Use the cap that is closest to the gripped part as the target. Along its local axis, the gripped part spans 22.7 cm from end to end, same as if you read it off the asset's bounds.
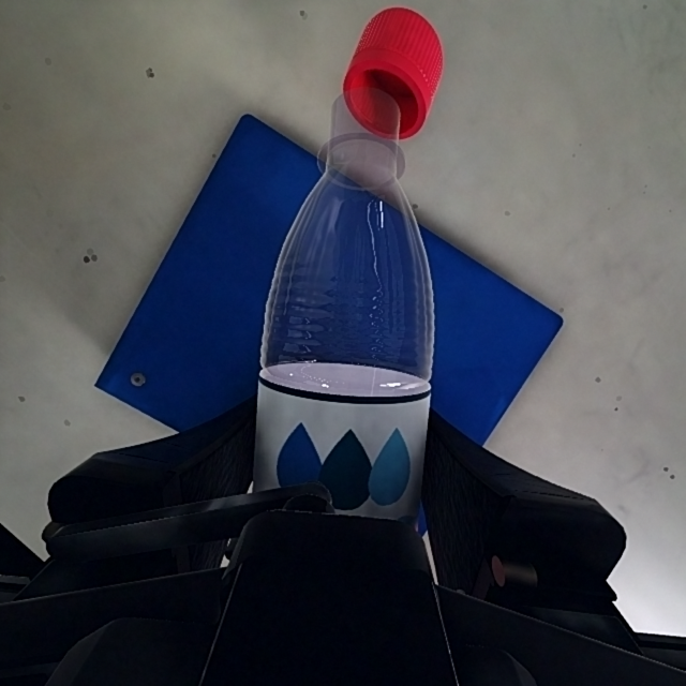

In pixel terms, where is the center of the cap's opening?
(383, 105)
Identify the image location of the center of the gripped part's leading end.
(365, 118)
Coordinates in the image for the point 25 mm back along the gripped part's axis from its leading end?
(359, 188)
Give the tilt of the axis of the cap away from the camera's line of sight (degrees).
53.2
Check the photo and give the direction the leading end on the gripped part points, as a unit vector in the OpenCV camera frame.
[0.08, -1.00, -0.05]
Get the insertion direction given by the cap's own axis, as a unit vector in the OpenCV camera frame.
[0.37, -0.93, -0.07]
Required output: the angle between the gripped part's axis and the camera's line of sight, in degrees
53.1
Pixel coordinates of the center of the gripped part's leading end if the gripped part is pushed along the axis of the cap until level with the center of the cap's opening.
(371, 101)
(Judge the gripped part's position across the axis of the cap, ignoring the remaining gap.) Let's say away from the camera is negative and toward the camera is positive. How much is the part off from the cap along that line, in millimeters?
-1.1 mm
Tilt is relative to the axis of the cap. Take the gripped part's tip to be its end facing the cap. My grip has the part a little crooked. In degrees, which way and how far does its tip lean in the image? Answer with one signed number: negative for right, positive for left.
16.7°
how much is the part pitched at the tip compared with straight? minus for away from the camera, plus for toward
-4.1°
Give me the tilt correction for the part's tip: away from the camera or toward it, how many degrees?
Toward the camera, 4.1°
